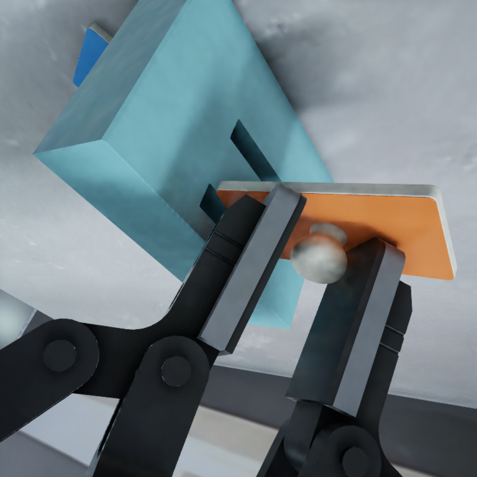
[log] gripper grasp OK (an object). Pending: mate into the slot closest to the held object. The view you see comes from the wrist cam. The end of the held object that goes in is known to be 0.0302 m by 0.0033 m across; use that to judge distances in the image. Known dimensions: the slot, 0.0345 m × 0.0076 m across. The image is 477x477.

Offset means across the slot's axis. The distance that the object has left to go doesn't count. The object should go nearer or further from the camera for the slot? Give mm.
Further, 2.0 mm.
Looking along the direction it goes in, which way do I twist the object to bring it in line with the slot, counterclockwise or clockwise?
Twist it 1.7° counterclockwise.
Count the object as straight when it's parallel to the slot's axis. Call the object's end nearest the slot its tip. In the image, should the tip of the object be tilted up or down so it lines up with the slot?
down
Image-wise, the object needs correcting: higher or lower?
Lower
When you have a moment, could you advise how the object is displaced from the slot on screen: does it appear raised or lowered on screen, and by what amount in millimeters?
Raised, 3.0 mm
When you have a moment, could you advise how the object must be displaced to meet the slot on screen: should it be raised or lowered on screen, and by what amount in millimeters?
Lowered, 3.0 mm
